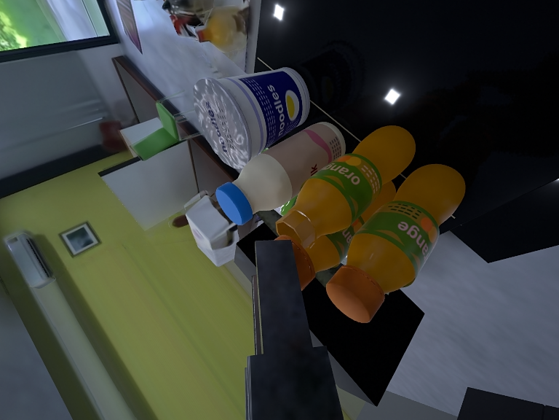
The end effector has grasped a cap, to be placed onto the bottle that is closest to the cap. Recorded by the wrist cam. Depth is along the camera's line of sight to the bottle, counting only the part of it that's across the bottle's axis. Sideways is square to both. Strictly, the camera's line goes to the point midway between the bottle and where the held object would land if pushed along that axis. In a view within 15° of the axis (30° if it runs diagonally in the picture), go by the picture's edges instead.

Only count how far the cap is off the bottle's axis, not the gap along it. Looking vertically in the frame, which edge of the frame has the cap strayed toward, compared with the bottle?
The bottom edge

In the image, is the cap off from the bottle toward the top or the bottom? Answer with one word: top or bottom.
bottom

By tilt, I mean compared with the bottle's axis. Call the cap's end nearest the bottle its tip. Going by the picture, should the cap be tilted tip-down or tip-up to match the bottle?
tip-up

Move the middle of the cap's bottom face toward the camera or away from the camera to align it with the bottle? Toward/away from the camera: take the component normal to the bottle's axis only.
away

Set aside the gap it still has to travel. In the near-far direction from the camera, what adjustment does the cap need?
Move it farther from the camera.

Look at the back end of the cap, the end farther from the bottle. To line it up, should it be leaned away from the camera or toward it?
Away
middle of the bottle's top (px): (288, 236)
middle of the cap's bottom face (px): (295, 257)
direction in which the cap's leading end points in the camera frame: [0.74, -0.43, 0.51]
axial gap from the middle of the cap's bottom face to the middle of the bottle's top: 10.7 mm
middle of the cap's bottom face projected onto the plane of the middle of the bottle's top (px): (306, 246)
